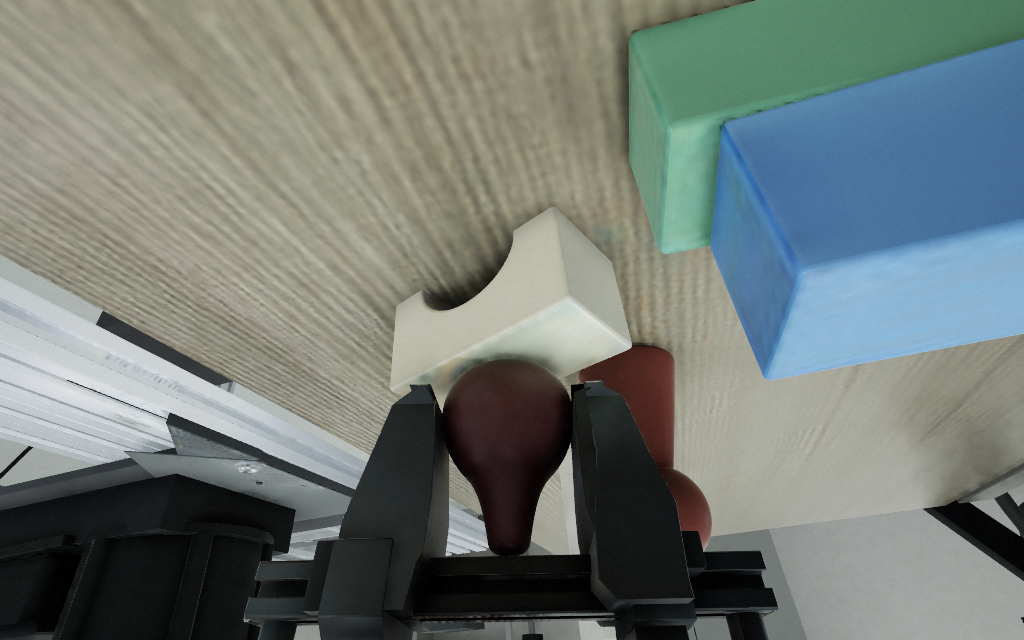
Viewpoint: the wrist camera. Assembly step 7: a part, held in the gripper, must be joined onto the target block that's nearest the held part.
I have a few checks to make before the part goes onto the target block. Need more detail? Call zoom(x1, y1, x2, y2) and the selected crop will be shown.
zoom(330, 220, 740, 630)
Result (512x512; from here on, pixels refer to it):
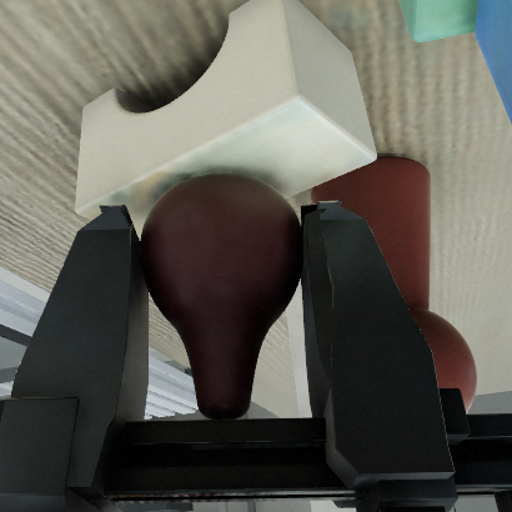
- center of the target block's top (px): (220, 189)
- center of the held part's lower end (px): (221, 212)
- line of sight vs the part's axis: 57°
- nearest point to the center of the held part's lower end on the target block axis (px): (221, 205)
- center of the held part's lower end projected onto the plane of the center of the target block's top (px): (220, 196)
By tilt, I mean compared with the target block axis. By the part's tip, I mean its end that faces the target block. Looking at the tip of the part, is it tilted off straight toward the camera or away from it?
Away
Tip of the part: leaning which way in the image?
Right
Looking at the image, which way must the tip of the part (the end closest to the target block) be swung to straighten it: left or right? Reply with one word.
left
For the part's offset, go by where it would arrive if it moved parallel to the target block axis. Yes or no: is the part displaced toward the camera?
No
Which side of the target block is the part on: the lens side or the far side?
the far side
